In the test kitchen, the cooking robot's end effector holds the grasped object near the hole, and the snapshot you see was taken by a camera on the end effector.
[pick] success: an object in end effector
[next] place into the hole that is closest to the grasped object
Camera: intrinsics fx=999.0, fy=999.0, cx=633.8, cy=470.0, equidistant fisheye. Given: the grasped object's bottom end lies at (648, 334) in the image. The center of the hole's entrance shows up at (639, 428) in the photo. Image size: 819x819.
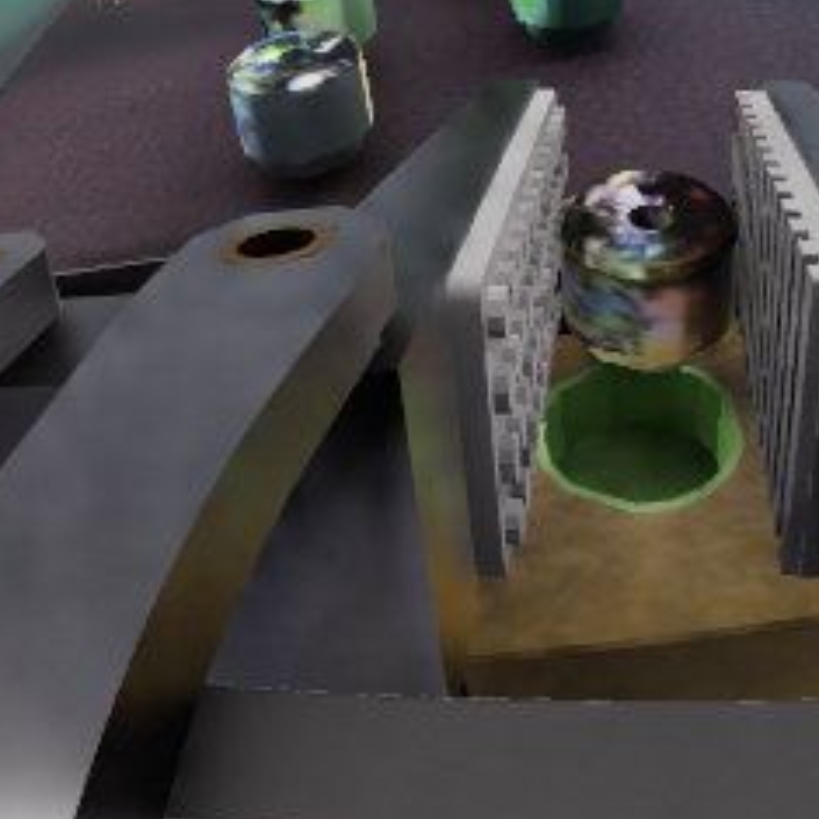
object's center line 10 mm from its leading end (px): (649, 266)
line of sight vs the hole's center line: 43°
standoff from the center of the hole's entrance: 4.2 mm
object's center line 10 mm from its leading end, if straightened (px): (649, 265)
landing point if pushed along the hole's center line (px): (648, 361)
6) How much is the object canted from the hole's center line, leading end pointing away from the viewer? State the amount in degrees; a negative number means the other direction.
1
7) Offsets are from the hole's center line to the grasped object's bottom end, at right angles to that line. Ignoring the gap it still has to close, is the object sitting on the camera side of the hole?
No
